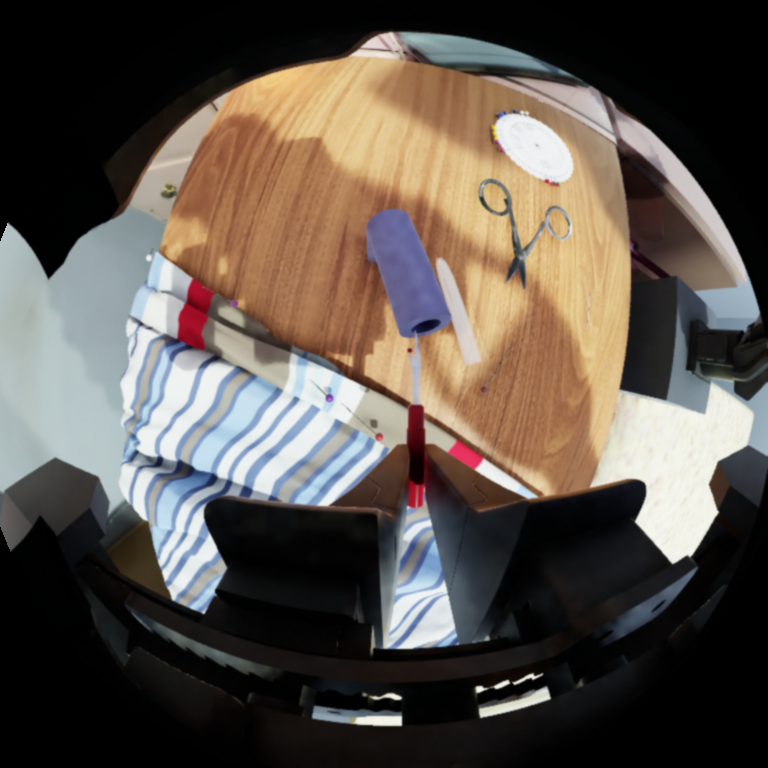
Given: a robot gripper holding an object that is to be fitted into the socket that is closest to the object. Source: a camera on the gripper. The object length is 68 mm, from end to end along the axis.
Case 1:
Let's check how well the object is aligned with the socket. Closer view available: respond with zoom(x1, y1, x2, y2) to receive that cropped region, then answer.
zoom(370, 300, 480, 410)
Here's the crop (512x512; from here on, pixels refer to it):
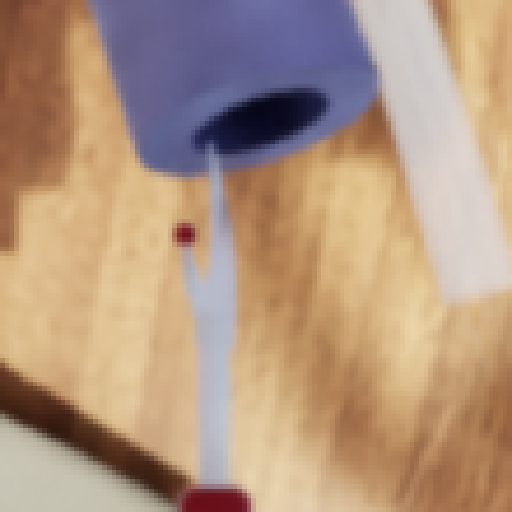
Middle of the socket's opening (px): (260, 123)
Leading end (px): (212, 143)
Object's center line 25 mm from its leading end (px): (216, 453)
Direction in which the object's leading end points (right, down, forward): [-0.01, -1.00, 0.01]

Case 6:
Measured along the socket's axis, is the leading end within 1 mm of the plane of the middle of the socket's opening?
Yes
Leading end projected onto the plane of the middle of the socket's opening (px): (209, 135)
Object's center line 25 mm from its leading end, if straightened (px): (303, 438)

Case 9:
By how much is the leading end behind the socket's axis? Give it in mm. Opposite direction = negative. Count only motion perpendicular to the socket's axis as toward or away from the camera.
-1.1

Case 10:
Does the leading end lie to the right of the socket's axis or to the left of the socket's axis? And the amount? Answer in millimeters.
Left, 4.2 mm

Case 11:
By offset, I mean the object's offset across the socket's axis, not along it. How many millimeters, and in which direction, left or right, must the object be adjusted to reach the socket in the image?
4.2 mm, right

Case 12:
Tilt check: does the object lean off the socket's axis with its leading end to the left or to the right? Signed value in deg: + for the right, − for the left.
16
